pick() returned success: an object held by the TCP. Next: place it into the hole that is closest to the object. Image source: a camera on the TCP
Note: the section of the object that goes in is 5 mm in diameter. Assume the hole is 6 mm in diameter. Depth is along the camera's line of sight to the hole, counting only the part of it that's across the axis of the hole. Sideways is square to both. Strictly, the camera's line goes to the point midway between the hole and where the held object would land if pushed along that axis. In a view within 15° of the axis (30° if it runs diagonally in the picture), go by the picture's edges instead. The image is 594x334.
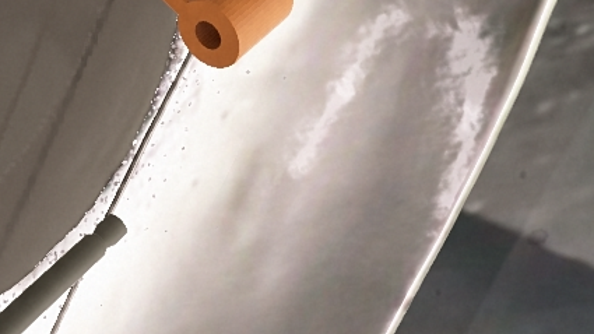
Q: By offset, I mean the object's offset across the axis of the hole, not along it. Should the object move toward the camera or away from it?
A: toward
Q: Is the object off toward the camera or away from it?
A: away
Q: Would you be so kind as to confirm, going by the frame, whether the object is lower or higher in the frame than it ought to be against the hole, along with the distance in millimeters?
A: Lower, 15.2 mm
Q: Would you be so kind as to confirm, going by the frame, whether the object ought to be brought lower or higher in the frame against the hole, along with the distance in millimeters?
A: Higher, 15.2 mm
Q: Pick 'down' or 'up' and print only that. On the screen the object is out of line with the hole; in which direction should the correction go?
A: up
